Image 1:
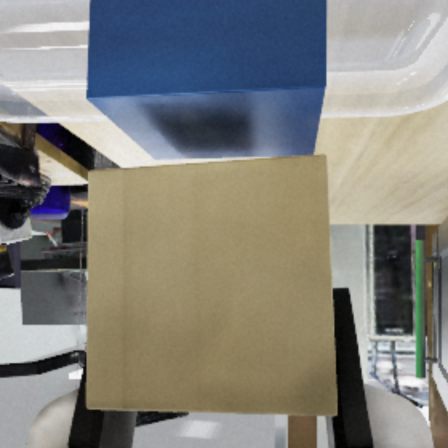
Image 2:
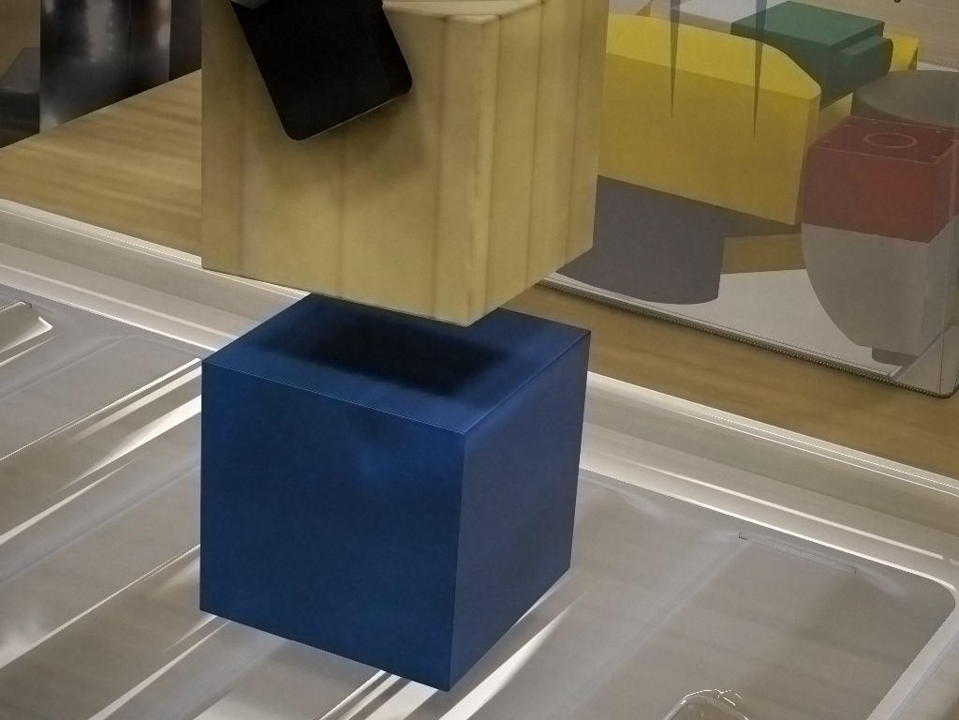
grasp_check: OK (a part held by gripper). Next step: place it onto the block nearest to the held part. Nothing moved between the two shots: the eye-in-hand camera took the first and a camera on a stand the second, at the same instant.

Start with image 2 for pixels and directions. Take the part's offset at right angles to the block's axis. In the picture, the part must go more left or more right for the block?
More right
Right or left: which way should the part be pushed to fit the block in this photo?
It should be pushed to the right.
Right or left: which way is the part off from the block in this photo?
It's off to the left.
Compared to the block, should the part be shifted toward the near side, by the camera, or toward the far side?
Toward the near side, 1.4 mm.
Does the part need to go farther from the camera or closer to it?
Closer to the camera, by 1.4 mm.
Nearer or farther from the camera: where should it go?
nearer
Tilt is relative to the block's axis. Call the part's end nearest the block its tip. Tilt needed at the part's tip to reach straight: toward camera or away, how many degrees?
Away, 3°
